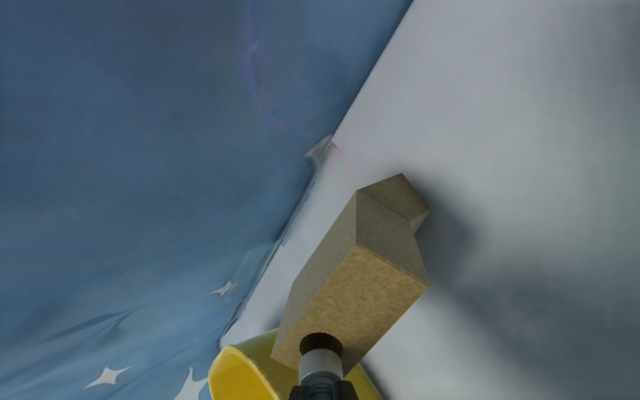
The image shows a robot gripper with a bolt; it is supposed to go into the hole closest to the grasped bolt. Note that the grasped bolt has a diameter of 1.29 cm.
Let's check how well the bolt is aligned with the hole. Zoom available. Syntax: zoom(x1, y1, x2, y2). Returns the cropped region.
zoom(270, 290, 380, 400)
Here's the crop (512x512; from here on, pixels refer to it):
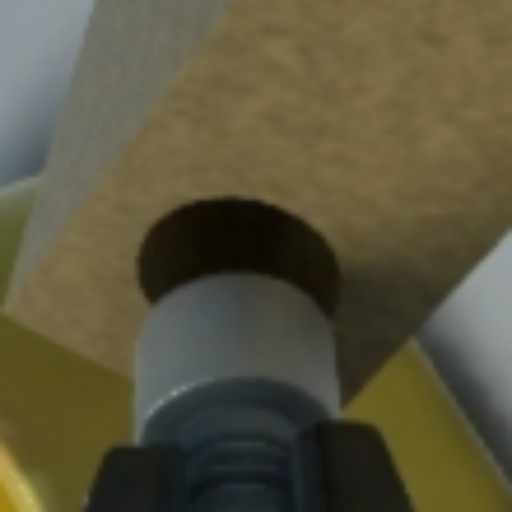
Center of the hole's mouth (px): x=238, y=276
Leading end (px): x=233, y=338
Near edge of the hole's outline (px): x=248, y=198
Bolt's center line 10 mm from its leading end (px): x=239, y=482
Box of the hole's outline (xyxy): [136, 196, 342, 352]
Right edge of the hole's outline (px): x=342, y=292
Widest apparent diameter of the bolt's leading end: 196 px
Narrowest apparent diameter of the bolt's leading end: 140 px
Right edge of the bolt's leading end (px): x=330, y=342
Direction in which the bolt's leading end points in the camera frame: [-0.04, -0.39, 0.92]
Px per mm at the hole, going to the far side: 11.0
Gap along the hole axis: 2 mm
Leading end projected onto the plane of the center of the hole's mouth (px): x=237, y=309
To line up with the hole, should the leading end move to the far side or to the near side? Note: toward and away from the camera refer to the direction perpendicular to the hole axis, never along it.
Near side
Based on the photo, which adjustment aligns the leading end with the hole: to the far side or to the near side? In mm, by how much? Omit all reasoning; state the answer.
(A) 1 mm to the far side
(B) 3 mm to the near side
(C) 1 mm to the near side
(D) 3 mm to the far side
B
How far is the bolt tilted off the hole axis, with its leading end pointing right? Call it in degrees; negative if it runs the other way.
-8
